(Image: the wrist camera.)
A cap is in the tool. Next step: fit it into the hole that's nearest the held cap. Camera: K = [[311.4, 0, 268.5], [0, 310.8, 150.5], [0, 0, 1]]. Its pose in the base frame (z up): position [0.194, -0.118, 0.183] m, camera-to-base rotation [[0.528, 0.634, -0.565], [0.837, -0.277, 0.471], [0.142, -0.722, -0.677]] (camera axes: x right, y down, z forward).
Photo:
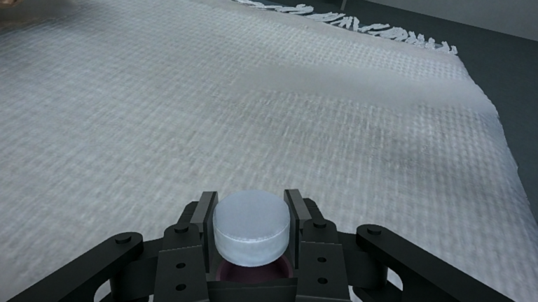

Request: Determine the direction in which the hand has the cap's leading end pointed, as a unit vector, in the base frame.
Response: [0.26, -0.01, -0.97]
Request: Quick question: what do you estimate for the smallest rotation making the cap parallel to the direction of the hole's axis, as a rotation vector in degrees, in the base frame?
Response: [1, -2, 0]
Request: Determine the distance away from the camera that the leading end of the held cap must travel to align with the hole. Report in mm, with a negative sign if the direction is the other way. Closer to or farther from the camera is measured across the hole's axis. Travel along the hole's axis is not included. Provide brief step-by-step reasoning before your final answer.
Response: Leading end at (252,238), hole at (254,273)
Gap along the axis ≈ 27.3 mm
Pushed straight in, it lands at (254,277)
Its miss has a component of 4.1 px closer to the camera
Scale that way ≈ 1.6 px/mm
Offset = 4.1 / 1.6 = 2.6 mm
Answer: +2.6
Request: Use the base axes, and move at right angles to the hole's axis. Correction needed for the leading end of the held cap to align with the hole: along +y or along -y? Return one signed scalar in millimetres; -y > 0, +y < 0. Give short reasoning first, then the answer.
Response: Move right ≈ 0.1 mm, along [0.45, 0.88, 0.14]
Move farther from the camera ≈ 2.6 mm, along [-0.84, 0.47, -0.26]
y: 0.1 × 0.88 + 2.6 × 0.47 = 1.3 mm
Answer: -1.3
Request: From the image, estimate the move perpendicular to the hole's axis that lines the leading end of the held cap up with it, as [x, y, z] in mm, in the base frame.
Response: [-2.1, 1.3, -0.7]
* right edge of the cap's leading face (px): (288,236)
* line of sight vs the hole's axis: 40 degrees
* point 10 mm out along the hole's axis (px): (253,259)
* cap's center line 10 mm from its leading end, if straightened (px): (251,222)
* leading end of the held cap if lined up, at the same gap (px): (252,234)
